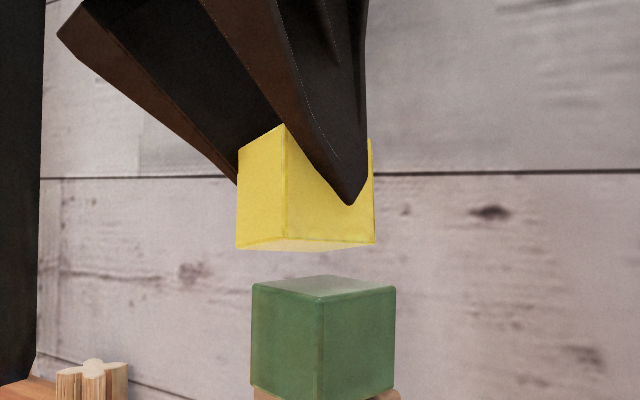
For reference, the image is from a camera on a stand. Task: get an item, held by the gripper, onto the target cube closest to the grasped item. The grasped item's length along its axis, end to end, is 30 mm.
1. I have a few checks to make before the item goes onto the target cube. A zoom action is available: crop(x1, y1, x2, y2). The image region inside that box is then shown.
crop(180, 90, 490, 400)
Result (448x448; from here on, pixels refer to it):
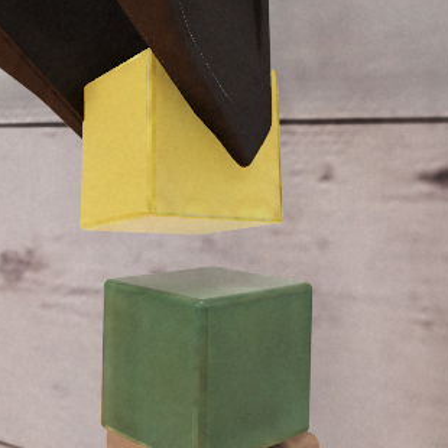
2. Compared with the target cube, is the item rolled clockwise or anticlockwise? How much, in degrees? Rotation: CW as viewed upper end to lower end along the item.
clockwise, 9 degrees
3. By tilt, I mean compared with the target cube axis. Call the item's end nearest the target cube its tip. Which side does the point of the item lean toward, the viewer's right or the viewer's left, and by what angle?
The viewer's right, 2°
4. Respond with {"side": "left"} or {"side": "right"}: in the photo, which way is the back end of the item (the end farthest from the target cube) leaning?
{"side": "left"}
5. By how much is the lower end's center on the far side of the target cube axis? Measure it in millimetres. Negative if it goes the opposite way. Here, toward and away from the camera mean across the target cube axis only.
1
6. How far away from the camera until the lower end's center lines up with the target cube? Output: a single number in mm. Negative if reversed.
-1
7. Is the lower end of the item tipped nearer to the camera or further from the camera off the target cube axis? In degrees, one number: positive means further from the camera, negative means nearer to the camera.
-11
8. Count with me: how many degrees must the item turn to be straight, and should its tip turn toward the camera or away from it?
11 degrees, away from the camera.
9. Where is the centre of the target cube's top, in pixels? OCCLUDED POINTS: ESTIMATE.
[208, 280]
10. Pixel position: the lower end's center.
[179, 226]
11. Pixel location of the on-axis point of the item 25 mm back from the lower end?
[178, 100]
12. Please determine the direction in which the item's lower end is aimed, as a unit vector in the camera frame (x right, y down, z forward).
[0.02, 0.98, -0.19]
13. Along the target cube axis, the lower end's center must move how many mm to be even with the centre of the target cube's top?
10 mm
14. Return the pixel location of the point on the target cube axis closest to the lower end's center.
[209, 228]
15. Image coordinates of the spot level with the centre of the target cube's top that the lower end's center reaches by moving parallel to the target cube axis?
[178, 278]
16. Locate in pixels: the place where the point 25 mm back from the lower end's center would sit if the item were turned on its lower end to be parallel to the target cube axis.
[181, 96]
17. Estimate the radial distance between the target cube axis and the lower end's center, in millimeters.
6 mm
